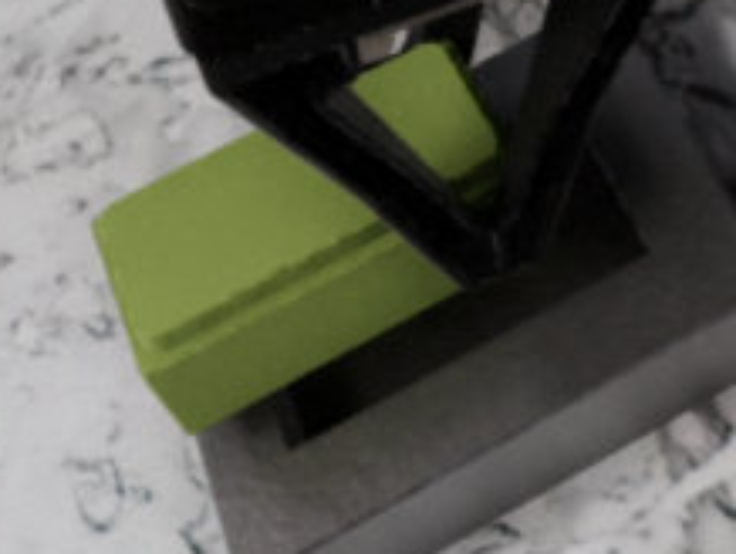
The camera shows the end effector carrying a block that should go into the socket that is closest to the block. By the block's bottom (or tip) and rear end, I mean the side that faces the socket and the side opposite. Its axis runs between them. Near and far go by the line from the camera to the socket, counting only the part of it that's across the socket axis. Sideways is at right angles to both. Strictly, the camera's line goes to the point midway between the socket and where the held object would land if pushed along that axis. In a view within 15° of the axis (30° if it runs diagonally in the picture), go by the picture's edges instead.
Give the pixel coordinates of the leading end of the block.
[342, 261]

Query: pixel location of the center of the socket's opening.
[435, 269]

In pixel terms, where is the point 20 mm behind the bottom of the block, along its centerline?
[303, 192]

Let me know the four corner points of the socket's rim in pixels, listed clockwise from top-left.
[232, 286], [569, 103], [651, 250], [287, 452]

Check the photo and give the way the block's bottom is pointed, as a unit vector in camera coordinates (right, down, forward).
[0.19, 0.68, 0.71]

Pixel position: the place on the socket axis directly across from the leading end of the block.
[424, 252]

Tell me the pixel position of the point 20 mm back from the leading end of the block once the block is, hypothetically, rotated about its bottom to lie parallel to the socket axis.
[293, 201]

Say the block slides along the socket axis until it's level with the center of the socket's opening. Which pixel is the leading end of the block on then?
[355, 277]

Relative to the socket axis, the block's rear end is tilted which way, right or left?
Right

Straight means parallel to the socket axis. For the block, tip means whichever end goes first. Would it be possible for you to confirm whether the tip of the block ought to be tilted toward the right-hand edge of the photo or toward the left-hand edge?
It ought to be tilted toward the right-hand edge.

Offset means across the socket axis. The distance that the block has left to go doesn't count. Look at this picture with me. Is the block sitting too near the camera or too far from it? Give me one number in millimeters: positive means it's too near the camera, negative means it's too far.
-9 mm

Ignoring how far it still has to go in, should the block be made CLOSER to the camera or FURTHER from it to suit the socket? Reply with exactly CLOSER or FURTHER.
CLOSER

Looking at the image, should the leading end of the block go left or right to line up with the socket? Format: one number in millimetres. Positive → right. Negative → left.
11

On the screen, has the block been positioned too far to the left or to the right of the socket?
It has been positioned too far to the left.

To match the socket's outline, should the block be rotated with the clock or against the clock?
with

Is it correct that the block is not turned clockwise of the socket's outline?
Yes

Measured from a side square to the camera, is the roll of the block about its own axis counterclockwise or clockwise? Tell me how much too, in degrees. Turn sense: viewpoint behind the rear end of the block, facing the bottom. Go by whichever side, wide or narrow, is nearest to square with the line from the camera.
Clockwise, 4°
